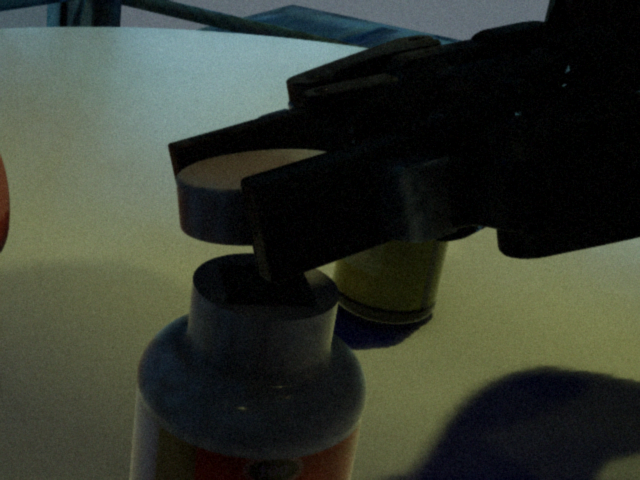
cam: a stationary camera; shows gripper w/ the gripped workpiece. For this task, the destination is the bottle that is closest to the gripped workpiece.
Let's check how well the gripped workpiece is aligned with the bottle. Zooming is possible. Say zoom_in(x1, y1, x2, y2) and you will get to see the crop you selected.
zoom_in(110, 10, 450, 350)
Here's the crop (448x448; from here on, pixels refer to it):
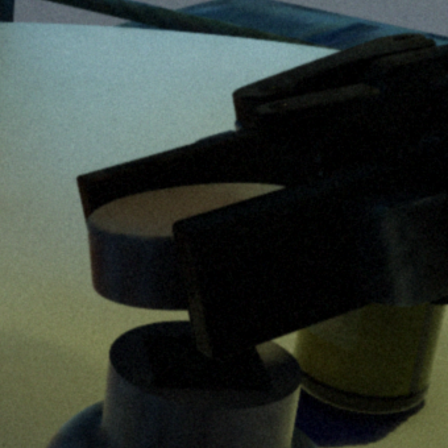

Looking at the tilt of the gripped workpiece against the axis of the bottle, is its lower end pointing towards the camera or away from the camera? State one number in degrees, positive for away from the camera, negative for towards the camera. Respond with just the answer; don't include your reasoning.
-5.5

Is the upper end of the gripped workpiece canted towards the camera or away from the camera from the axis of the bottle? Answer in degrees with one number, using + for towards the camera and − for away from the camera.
-5.5
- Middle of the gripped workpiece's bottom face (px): [208, 275]
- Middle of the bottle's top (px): [206, 361]
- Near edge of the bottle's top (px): [200, 407]
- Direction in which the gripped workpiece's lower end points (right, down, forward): [0.06, 0.95, 0.30]
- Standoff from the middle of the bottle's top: 16.5 mm
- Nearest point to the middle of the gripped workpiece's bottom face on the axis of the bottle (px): [218, 276]
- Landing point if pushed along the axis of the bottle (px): [197, 360]
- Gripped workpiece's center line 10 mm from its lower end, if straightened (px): [215, 222]
